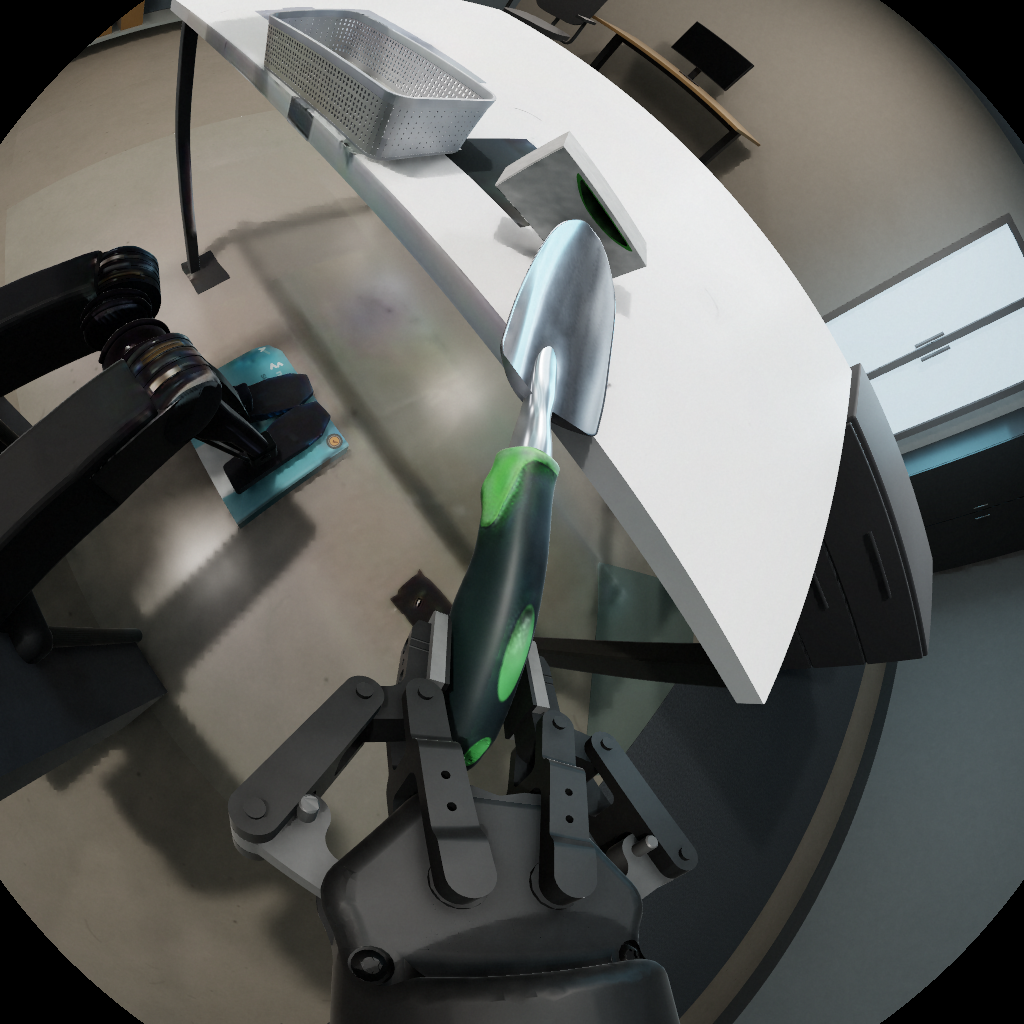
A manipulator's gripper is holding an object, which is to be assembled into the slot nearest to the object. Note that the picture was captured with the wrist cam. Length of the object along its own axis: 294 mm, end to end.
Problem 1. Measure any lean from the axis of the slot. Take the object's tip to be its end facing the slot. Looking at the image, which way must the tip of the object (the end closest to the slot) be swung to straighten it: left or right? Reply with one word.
left

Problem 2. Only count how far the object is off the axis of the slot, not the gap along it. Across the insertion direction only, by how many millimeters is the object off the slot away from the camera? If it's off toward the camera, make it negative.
+5 mm

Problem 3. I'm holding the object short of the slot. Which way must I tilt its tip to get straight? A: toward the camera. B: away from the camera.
B

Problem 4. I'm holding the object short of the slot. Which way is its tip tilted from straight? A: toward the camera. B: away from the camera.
A

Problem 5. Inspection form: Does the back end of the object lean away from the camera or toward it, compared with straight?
The back end leans 8° away from the camera.

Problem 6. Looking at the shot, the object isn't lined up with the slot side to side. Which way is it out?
Left

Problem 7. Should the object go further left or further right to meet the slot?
right

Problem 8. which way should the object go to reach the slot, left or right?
right
